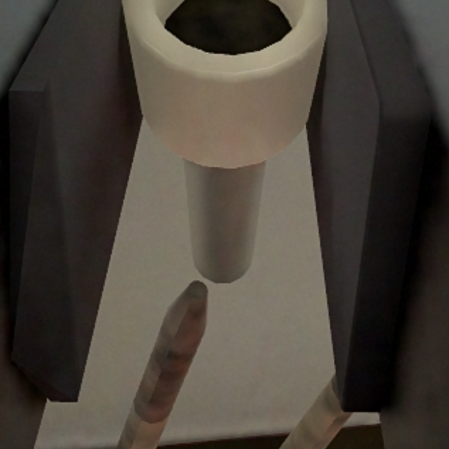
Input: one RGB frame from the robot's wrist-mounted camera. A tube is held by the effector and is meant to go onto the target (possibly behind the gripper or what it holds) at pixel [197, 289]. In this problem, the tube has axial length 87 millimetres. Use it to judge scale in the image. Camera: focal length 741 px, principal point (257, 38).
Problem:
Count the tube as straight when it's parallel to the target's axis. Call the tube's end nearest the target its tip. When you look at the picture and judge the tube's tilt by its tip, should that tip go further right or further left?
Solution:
The tip should go further left.
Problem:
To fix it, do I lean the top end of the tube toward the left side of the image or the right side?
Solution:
Right side
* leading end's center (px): (222, 252)
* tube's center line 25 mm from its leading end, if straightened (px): (254, 174)
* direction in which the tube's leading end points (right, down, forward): [-0.05, 0.55, 0.83]
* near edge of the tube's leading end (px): (212, 282)
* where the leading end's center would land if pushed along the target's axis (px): (217, 266)
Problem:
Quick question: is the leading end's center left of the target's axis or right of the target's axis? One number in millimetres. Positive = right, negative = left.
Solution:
1.9
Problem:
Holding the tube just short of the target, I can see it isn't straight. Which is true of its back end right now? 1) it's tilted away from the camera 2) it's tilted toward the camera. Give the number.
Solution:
2
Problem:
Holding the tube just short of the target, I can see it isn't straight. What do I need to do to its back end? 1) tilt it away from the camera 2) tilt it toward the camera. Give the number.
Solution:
1
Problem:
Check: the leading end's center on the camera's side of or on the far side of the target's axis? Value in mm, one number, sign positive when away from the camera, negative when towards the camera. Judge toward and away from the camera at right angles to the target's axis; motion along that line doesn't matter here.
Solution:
6.6
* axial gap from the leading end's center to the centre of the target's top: 4.9 mm
